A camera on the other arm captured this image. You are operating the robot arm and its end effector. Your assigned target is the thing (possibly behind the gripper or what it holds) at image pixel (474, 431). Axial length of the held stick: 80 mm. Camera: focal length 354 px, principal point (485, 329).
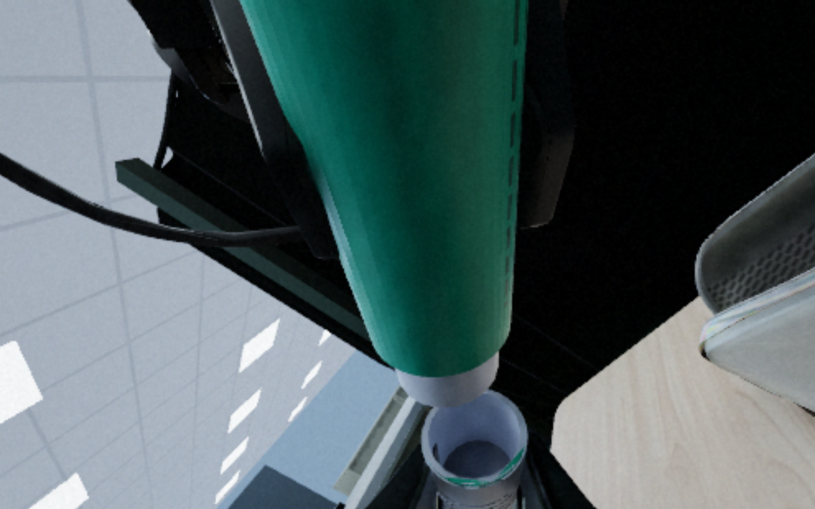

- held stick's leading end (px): (447, 363)
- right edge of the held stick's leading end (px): (497, 357)
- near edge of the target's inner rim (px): (480, 478)
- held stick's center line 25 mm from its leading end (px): (432, 261)
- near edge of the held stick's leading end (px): (452, 407)
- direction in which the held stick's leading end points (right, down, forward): [0.01, 0.67, 0.74]
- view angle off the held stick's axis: 38°
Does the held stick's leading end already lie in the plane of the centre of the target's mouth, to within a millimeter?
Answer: no
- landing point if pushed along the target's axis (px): (455, 413)
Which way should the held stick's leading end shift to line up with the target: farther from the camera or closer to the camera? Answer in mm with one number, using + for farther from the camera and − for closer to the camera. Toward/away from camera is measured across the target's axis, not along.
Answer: -5.4
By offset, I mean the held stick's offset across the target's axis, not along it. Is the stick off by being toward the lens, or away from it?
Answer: Away from the lens, 5.4 mm.
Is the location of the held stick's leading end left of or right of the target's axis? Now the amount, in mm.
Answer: 3.9 mm left
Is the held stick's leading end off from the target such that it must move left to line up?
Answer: no
